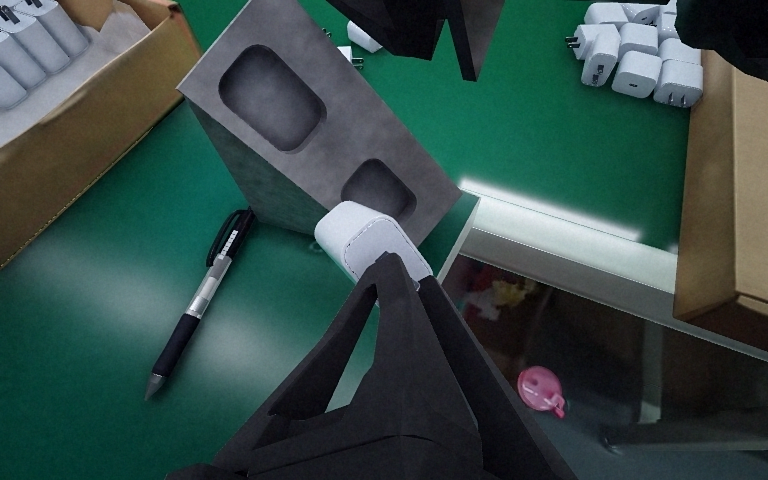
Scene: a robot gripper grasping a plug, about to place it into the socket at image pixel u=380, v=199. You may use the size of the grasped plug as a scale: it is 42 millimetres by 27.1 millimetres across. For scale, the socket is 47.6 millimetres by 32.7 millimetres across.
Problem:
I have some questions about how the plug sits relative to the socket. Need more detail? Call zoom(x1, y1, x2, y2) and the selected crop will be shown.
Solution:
zoom(180, 90, 480, 390)
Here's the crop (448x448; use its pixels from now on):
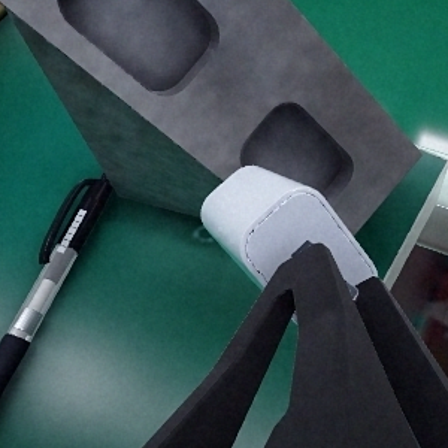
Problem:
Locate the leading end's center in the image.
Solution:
(261, 229)
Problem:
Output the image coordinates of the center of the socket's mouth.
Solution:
(299, 163)
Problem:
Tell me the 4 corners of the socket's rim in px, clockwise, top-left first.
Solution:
(286, 91), (362, 167), (311, 227), (229, 159)
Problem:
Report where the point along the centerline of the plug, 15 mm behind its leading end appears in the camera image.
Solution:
(277, 240)
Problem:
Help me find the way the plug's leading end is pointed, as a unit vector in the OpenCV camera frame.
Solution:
[-0.40, -0.22, 0.89]
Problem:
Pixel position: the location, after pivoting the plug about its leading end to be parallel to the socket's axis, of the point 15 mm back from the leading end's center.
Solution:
(278, 247)
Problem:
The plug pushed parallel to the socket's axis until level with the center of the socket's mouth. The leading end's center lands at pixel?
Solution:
(231, 198)
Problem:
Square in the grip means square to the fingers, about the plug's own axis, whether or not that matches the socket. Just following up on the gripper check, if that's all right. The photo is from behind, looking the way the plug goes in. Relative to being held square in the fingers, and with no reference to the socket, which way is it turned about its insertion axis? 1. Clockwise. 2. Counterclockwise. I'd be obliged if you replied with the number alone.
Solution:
1
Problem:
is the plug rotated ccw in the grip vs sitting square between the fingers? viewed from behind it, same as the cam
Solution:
no
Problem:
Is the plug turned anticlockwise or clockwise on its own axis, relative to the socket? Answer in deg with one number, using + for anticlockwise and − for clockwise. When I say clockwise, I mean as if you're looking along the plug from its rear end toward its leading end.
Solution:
-11
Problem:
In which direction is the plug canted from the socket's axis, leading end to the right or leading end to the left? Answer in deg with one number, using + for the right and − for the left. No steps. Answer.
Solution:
1
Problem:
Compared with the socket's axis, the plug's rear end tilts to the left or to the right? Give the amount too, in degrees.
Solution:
1° left
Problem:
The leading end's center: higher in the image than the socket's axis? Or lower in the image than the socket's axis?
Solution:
lower
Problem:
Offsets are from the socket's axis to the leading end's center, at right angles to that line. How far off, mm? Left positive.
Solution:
28.2 mm
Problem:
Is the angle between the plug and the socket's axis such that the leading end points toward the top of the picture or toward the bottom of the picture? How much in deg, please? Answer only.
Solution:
9° down
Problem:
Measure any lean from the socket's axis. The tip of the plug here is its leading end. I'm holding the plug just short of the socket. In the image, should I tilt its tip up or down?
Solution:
Up
